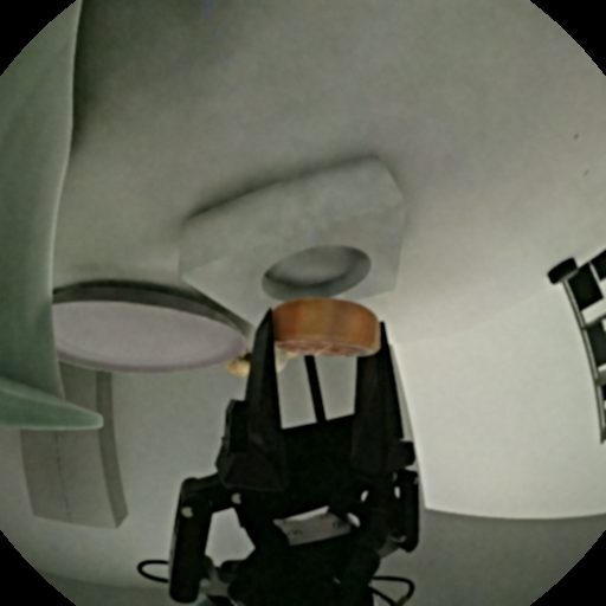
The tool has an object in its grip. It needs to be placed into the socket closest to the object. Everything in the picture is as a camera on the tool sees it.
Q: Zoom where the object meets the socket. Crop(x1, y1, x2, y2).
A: crop(190, 130, 420, 360)
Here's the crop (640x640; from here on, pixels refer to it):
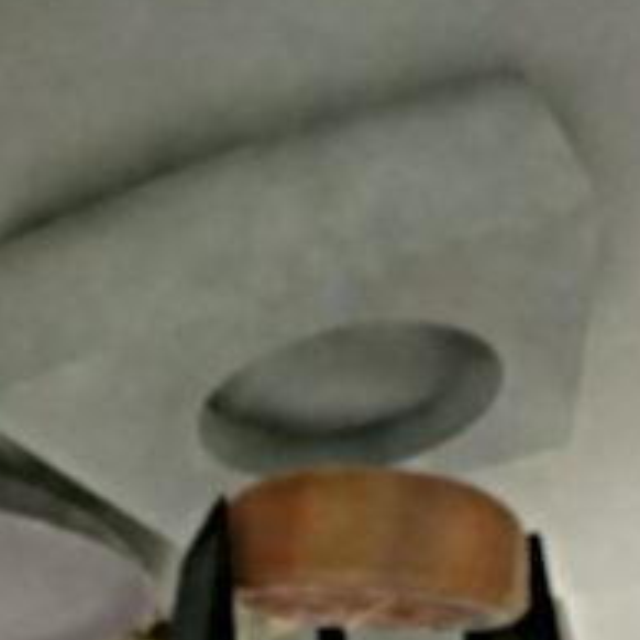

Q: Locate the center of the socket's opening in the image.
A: [353, 414]

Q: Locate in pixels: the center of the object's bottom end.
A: [374, 503]

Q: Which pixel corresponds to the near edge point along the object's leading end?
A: [361, 458]

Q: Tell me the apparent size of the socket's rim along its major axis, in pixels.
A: 314

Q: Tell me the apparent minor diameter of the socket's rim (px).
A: 148

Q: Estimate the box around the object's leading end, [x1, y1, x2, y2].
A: [243, 458, 506, 535]

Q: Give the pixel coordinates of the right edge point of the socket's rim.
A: [504, 380]

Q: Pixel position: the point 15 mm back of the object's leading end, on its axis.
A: [368, 584]

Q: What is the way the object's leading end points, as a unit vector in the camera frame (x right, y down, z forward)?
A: [0.08, -0.95, 0.30]

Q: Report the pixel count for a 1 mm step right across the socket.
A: 5.2

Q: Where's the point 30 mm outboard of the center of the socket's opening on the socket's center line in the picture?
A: [386, 562]

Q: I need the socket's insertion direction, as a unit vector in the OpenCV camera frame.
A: [-0.18, -0.91, 0.39]

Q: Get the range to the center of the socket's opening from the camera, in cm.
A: 13.9 cm

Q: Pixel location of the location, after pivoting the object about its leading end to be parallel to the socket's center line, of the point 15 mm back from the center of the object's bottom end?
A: [391, 581]

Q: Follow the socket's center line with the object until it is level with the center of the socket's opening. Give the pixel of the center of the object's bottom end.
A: [354, 415]

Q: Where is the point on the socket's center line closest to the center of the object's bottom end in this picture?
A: [373, 502]

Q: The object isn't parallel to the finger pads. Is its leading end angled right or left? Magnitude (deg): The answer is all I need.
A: 0°

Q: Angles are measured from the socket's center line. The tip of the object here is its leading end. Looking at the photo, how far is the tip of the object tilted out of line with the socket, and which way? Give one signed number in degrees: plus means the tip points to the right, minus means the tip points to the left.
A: 15°

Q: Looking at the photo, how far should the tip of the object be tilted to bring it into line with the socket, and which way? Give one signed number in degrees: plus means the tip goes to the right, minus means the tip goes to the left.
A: -15°

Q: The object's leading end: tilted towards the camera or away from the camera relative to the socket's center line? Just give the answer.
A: towards
